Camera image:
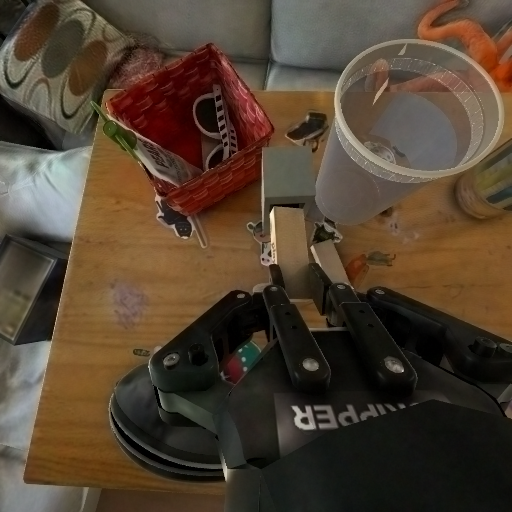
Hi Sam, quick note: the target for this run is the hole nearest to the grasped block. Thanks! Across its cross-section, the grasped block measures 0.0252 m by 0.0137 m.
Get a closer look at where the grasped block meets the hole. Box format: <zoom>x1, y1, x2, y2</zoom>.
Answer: <zoom>220, 150, 380, 310</zoom>
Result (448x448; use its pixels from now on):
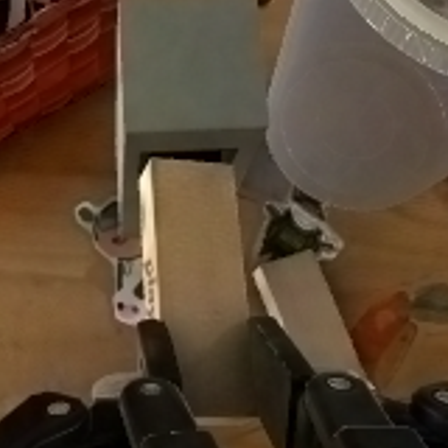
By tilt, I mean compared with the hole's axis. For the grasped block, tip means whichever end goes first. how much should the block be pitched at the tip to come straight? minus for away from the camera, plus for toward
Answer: +7.9°
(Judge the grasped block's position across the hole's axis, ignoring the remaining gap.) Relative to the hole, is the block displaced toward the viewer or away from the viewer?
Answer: Toward the viewer
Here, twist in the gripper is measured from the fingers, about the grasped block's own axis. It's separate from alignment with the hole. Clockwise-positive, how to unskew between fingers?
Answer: -10.1°
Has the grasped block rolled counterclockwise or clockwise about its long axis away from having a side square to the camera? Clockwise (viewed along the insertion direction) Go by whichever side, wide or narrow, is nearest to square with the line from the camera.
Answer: Clockwise
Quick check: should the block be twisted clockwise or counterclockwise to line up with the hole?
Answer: counterclockwise
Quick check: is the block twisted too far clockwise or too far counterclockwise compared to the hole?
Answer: clockwise
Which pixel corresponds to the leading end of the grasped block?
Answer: (185, 172)
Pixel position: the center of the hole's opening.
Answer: (186, 161)
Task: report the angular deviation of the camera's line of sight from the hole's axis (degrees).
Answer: 66.3
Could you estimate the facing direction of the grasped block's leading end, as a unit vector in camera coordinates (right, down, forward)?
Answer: [-0.02, -0.94, 0.34]
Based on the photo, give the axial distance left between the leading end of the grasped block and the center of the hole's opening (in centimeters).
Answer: 1.02
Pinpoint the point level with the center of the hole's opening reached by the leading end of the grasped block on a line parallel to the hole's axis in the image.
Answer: (182, 140)
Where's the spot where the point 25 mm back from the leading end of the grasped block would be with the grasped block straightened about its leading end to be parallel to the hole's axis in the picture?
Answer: (190, 252)
